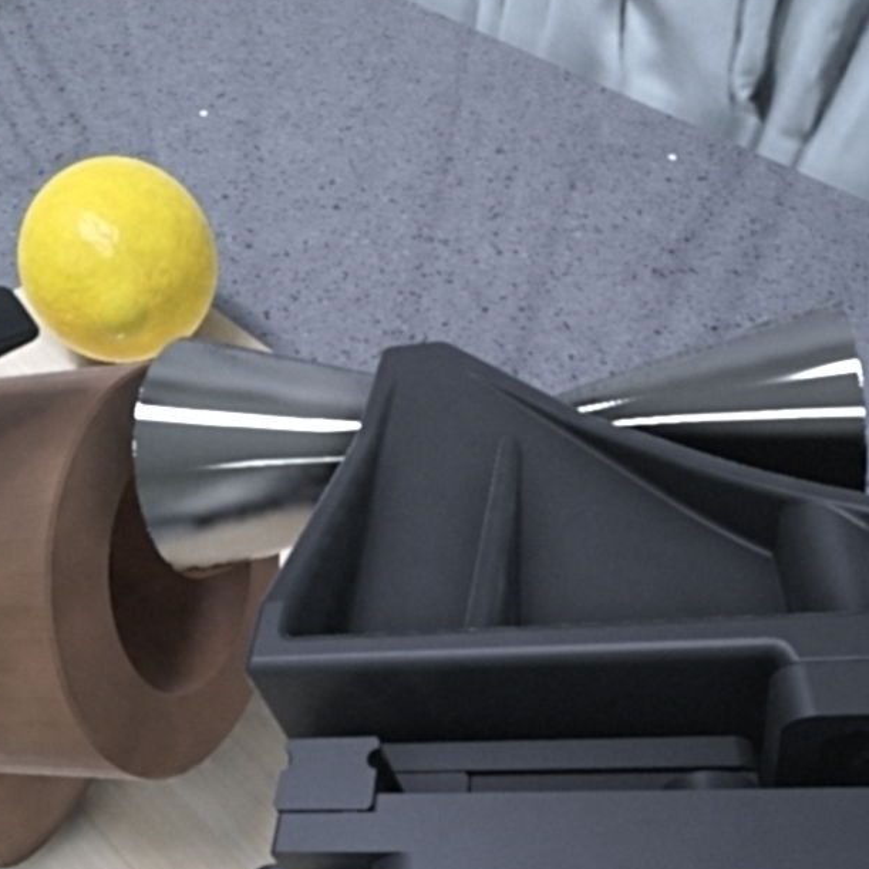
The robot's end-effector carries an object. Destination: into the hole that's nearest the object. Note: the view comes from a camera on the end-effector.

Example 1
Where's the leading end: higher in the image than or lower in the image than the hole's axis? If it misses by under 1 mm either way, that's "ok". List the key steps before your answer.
Leading end at [196, 456], hole at [189, 562]
Gap along the axis ≈ 7.2 mm
Pushed straight in, it lands at [164, 458]
Its miss has a component of 104.7 px up in the image
Scale that way ≈ 5.13 px/mm
Offset = 104.7 / 5.13 = 20.4 mm
Answer: higher
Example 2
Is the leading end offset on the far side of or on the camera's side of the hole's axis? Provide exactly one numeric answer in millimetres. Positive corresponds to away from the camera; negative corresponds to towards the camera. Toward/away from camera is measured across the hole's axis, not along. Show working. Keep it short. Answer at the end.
Leading end at [196, 456], hole at [189, 562]
Gap along the axis ≈ 7.2 mm
Pushed straight in, it lands at [164, 458]
Its miss has a component of 23.2 px towards the camera
Scale that way ≈ 2.89 px/mm
Offset = 23.2 / 2.89 = 8.0 mm
Answer: -8.0
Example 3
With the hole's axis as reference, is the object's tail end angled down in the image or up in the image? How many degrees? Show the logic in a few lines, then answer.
Leading end at [196, 456]
50 mm back along its center line: [453, 440]
If it were straight, that would be at [448, 440]
The difference has a component of 0.1 px up in the image
At about 5.66 px/mm, that's 0.1 / 5.66 = 0.0 mm
Its tail end leans asin(0.0 / 50) = 0° that way
Answer: 0°
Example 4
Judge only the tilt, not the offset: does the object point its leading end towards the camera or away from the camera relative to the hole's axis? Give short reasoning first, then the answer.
If it were straight, the object would be seen about 58° from end-on
It's seen about 62° from end-on
Its tail end leans 62 - 58 = 4° away from the camera, so its leading end points towards the camera
Answer: towards
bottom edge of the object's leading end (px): [199, 577]
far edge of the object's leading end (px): [248, 460]
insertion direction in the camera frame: [-0.95, 0.07, 0.29]
